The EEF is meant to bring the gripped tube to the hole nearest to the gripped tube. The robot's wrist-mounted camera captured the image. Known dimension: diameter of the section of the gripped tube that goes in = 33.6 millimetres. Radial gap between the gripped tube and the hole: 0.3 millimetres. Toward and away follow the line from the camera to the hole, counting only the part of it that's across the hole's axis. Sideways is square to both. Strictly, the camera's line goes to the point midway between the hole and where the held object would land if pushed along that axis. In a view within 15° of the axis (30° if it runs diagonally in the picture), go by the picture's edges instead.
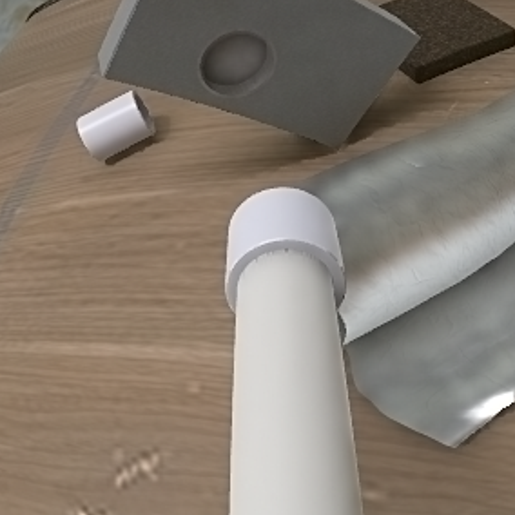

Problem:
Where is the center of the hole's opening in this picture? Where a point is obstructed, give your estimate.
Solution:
(237, 63)
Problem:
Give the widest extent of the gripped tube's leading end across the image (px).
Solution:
107
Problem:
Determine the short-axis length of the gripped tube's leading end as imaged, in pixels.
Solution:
88
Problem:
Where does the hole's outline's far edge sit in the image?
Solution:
(251, 90)
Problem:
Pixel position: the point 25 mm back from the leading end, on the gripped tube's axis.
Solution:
(284, 278)
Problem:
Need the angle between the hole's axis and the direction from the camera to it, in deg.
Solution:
28
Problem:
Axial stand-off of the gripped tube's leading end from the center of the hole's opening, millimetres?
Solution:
120.0 mm
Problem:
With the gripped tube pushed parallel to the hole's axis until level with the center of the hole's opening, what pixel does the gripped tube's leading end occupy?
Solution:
(204, 73)
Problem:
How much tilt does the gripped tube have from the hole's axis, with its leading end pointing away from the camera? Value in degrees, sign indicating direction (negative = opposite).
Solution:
+15
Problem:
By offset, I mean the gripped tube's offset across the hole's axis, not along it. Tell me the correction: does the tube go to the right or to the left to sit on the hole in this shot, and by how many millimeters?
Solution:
To the right, 14.9 millimeters
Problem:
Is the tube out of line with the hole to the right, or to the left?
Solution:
left
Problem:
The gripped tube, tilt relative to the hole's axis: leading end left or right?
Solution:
Right
